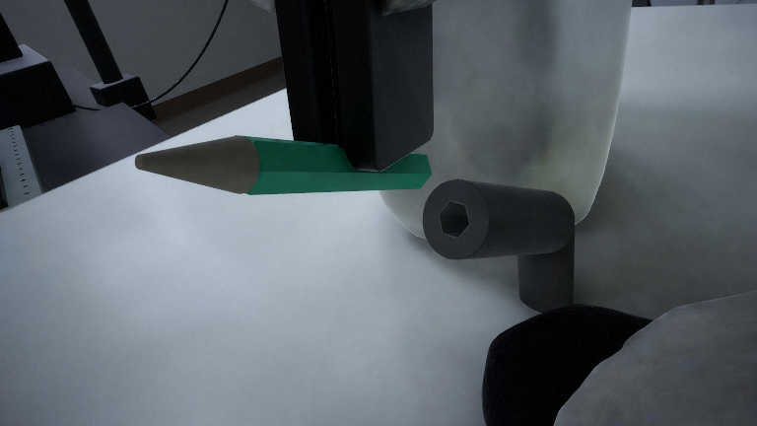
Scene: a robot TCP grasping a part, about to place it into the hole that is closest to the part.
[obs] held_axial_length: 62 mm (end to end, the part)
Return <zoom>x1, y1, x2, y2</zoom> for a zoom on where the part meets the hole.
<zoom>290, 20, 570, 300</zoom>
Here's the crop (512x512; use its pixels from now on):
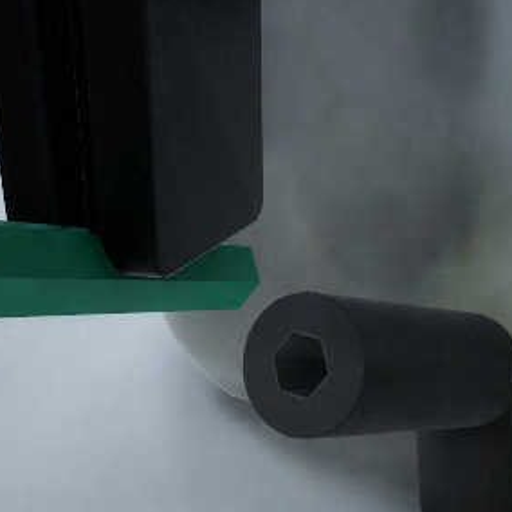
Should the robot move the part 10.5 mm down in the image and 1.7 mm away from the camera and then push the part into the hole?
Not yet. Tilt the part's back end 4° up in the image and 10° away from the camera, pivoting on its leading end. Then make that move, and push it straight in.
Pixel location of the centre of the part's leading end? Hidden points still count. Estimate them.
(231, 274)
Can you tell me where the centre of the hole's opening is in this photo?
(300, 365)
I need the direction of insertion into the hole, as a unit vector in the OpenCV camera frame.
[0.69, 0.02, 0.73]
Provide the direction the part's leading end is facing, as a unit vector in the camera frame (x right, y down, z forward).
[0.55, -0.06, 0.83]
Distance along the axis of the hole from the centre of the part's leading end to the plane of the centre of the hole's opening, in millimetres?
18.1 mm
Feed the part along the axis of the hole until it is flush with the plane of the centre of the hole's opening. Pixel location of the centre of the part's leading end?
(318, 286)
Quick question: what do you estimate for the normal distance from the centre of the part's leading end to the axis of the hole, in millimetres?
10.6
